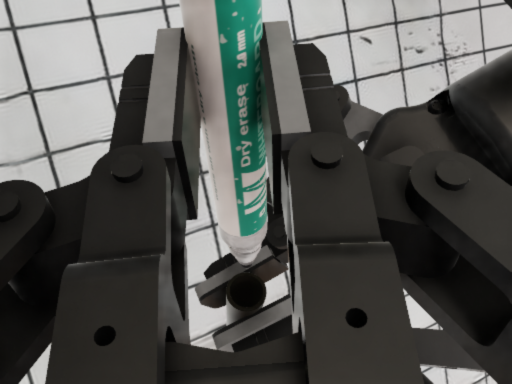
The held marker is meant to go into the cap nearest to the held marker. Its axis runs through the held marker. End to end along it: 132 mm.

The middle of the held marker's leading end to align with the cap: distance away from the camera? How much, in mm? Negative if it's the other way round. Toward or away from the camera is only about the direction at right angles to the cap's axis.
-4.2
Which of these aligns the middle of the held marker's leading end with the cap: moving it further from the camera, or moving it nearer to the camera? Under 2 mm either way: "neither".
Nearer
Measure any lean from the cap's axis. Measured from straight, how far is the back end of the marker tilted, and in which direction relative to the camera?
2.9°, away from the camera
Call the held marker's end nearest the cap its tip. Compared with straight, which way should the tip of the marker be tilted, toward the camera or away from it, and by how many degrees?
Away from the camera, 2.9°
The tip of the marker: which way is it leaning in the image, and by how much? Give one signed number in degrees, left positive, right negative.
-6.2°
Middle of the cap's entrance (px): [246, 290]
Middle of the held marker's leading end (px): [247, 267]
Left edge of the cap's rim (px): [229, 288]
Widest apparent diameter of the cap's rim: 33 px
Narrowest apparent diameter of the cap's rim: 31 px
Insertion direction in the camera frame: [-0.07, 0.51, 0.86]
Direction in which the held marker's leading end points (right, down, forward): [0.03, 0.56, 0.83]
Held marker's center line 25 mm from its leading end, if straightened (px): [251, 237]
